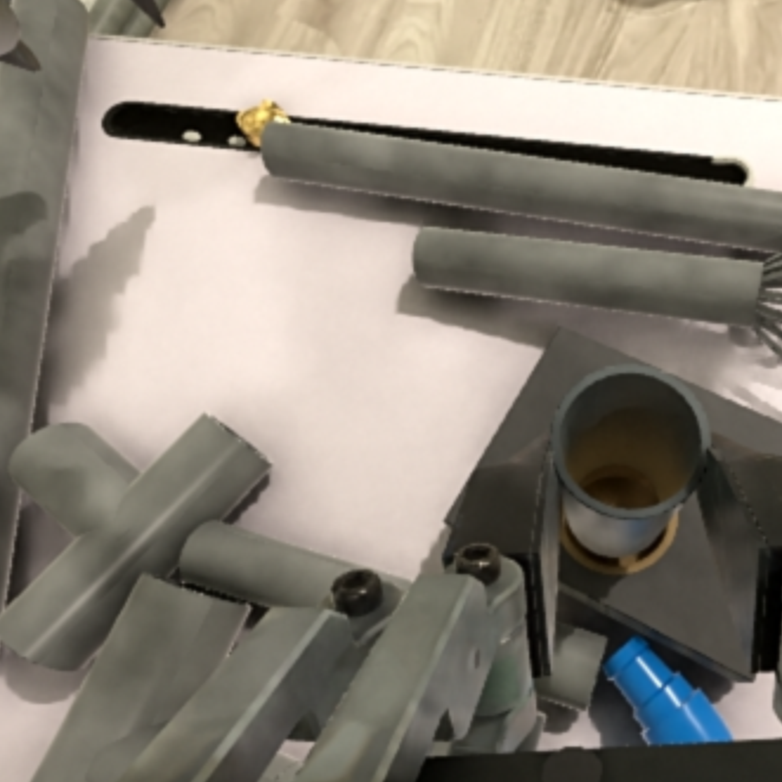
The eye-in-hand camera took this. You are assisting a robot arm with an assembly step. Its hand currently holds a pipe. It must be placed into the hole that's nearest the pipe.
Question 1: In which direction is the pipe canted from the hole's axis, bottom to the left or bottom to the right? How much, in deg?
left, 1.0 degrees
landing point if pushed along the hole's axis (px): (615, 513)
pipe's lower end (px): (616, 506)
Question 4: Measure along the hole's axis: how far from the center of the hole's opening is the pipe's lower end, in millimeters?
Hard to tell when looking along the axis: roughly 3 to 23 mm. A look from the side would settle it.
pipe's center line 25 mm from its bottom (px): (619, 490)
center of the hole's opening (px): (615, 512)
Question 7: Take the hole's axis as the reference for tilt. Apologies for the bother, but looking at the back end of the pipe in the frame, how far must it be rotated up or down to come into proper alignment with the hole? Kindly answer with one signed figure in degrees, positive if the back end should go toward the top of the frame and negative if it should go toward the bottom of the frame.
+5.2°
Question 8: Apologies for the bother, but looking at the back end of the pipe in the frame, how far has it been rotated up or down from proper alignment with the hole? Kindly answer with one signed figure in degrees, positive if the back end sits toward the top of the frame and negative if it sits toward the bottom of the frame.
-5.2°
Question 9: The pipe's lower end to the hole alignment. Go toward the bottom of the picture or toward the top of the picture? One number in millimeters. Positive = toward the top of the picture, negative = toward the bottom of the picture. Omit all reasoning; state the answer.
0.3
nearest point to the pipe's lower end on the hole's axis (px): (616, 505)
